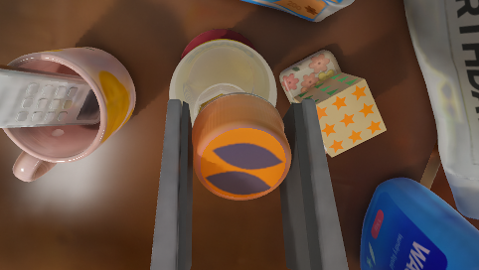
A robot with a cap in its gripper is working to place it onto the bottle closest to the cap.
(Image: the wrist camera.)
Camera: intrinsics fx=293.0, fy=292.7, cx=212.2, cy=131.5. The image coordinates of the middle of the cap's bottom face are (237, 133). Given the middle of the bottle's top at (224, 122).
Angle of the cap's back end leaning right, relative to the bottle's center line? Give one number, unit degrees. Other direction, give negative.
0
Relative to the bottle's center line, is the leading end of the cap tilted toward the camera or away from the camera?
Toward
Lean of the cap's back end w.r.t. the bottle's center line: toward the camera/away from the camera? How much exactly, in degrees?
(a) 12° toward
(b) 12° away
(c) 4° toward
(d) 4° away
b
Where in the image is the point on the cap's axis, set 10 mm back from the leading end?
(240, 148)
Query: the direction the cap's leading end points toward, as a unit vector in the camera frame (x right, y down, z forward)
[-0.01, -0.50, 0.87]
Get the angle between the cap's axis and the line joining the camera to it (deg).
31°
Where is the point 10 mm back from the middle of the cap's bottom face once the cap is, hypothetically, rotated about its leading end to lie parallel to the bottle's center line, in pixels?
(239, 143)
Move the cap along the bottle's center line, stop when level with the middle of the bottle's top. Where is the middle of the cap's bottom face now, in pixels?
(235, 121)
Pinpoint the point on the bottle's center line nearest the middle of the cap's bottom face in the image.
(225, 135)
